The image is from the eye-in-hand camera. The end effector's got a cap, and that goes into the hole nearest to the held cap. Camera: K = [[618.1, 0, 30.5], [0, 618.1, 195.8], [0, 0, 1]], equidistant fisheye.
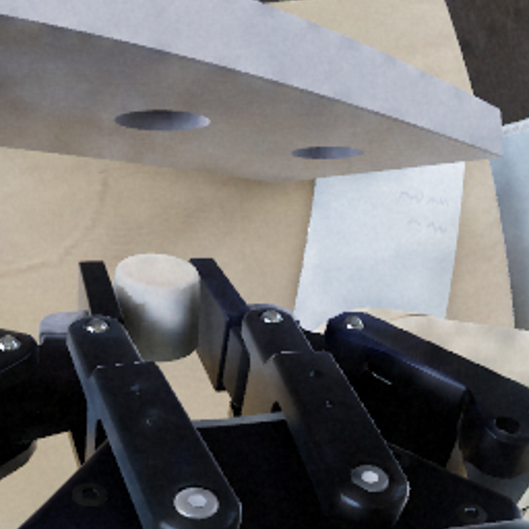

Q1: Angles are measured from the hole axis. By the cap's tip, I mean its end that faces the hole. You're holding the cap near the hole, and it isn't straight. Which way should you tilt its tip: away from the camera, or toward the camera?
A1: away
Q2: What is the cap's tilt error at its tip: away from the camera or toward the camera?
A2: The tip is off by 23° toward the camera.
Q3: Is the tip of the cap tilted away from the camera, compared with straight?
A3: No
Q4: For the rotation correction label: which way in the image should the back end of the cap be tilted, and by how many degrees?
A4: Right, 3°
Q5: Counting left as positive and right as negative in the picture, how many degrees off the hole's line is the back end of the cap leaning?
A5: 3°
